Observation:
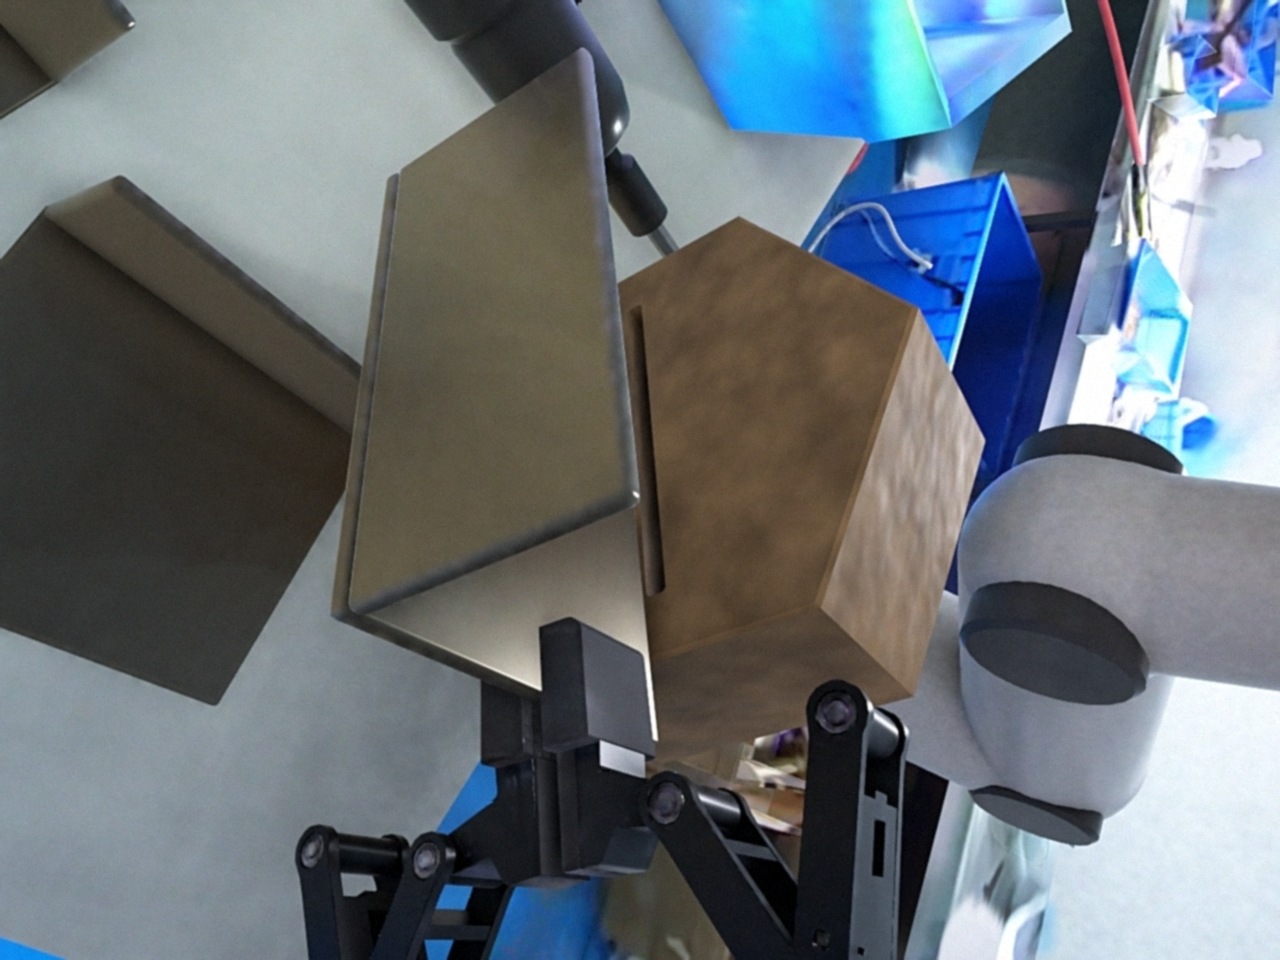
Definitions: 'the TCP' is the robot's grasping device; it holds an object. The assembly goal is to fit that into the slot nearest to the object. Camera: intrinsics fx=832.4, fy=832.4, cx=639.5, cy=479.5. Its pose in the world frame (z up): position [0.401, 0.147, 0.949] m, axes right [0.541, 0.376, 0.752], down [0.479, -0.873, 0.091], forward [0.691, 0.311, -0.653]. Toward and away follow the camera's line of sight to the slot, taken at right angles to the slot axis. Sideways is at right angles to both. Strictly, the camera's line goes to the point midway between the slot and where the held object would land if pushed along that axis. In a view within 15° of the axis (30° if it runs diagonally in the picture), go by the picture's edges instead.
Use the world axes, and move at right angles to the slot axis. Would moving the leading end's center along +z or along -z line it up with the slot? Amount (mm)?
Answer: 12.3 mm -z
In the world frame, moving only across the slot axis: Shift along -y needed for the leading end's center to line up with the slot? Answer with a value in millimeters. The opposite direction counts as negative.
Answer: -27.4
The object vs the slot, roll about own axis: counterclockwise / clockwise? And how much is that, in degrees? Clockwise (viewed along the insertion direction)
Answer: 0°
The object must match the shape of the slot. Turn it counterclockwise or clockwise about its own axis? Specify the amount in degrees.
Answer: 0°
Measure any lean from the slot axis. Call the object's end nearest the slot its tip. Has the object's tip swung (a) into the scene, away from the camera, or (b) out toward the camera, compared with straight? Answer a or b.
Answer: a
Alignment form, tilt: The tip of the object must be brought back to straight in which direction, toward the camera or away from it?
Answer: The tip must be brought back 3° toward the camera.
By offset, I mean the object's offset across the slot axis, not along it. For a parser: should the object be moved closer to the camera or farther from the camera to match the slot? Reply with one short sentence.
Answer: It should be moved farther from the camera.
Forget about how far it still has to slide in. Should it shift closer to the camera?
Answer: No
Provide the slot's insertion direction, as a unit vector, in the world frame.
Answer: [1.00, 0.00, 0.00]
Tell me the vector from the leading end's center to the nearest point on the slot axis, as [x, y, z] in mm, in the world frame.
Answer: [0.0, 27.4, -12.3]
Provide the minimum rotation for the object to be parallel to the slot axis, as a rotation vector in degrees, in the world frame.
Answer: [0, -3, -2]
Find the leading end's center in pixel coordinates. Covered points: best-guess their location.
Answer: (633, 547)
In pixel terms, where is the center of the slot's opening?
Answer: (643, 432)
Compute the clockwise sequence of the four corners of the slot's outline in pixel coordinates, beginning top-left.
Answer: (626, 311), (641, 303), (666, 590), (646, 598)
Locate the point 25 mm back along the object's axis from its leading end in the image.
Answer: (559, 492)
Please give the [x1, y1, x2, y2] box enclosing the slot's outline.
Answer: [626, 303, 666, 598]
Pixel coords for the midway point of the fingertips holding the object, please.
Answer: (561, 635)
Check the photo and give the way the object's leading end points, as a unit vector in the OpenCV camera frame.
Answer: [0.52, 0.45, 0.73]
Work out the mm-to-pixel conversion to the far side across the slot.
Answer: 3.0
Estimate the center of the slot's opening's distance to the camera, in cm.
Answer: 18.4 cm
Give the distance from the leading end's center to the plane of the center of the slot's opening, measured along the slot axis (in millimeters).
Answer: 2.0
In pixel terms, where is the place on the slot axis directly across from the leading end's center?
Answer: (638, 427)
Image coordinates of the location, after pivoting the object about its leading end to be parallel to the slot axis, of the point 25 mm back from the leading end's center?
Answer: (556, 488)
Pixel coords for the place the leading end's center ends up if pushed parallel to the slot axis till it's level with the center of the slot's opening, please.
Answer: (638, 551)
